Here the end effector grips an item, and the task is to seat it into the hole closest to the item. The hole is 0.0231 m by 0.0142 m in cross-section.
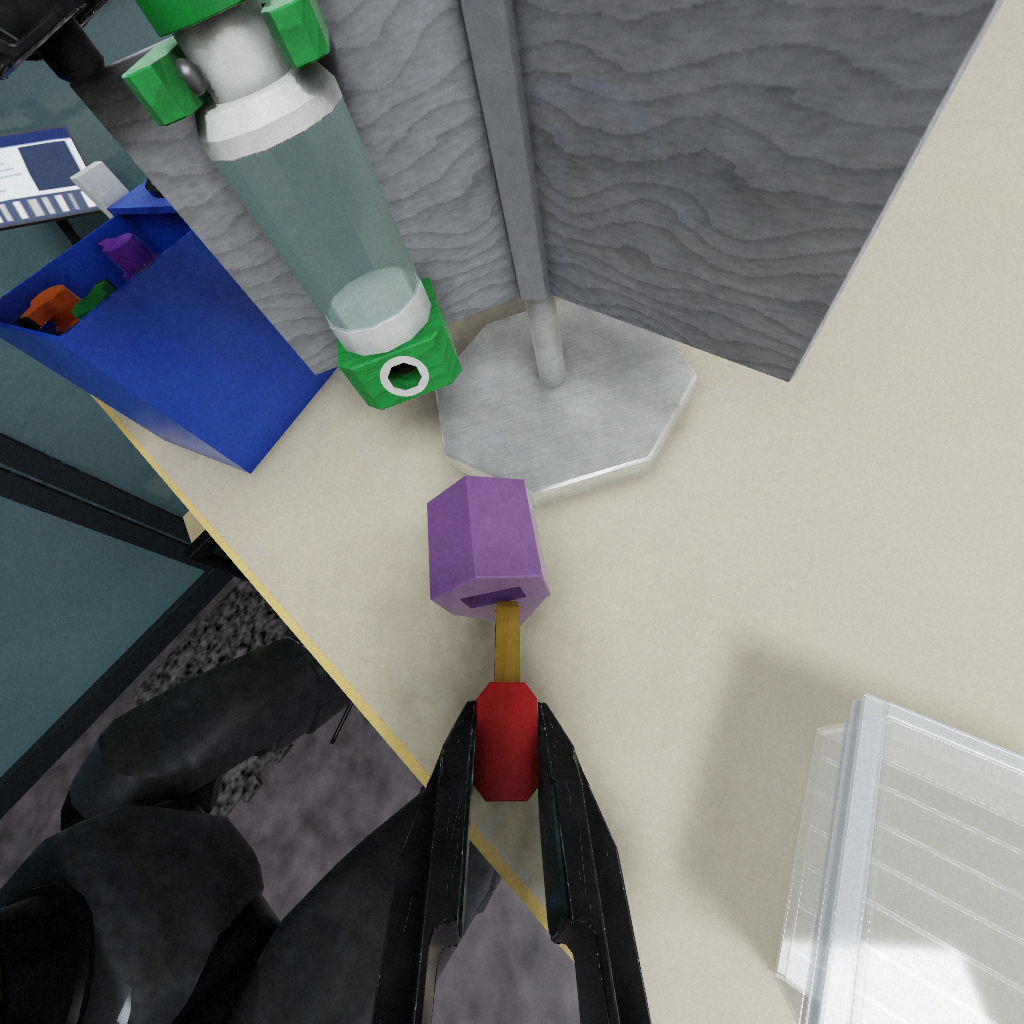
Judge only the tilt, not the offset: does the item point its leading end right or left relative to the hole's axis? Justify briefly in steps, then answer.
Leading end at (507, 601)
50 mm back along its center line: (506, 758)
If it were straight, that would be at (529, 756)
The difference has a component of 22.9 px left
At about 3.19 px/mm, that's 22.9 / 3.19 = 7.2 mm
Its rear end leans asin(7.2 / 50) = 8° that way, so its leading end points right
Answer: Right

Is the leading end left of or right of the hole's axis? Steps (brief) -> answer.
Leading end at (507, 601), hole at (494, 597)
Gap along the axis ≈ 2.2 mm
Pushed straight in, it lands at (506, 596)
Its miss has a component of 12.9 px right
Scale that way ≈ 2.61 px/mm
Offset = 12.9 / 2.61 = 4.9 mm
Answer: Right

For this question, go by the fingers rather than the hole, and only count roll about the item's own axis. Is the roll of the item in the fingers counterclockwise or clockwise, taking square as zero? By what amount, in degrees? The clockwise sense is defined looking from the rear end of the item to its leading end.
1° counterclockwise

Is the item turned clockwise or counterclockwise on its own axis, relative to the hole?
Clockwise
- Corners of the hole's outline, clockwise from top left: (459, 599), (519, 586), (526, 596), (470, 608)
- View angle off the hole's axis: 72°
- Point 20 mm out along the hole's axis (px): (500, 652)
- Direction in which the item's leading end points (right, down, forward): [0.00, -0.87, 0.50]
